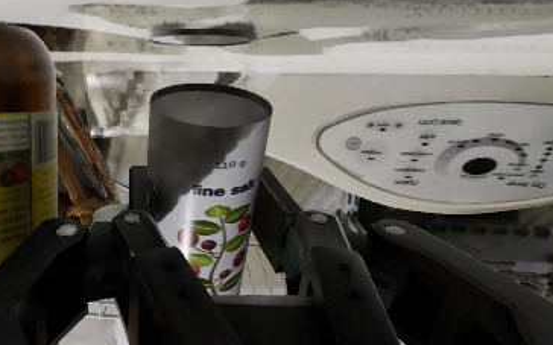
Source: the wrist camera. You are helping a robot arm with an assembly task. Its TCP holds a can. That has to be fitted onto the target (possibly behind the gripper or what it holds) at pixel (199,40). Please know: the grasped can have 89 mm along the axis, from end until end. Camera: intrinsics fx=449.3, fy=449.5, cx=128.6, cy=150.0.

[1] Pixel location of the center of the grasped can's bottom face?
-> (210, 102)

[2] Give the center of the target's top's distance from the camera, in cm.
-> 16.8 cm

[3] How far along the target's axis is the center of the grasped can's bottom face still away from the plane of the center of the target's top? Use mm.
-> 21.7 mm

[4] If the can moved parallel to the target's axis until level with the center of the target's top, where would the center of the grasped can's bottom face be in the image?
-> (213, 36)

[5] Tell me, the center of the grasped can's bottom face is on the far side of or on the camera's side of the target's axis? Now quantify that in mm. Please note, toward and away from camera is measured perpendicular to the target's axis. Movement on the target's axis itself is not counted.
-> Unclear from this view: probably between 19.0 mm to the camera's side and 2.0 mm to the far side. I'd look again from closer, or from another side.

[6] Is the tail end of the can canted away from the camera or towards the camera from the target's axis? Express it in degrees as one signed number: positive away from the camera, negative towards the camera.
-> 19
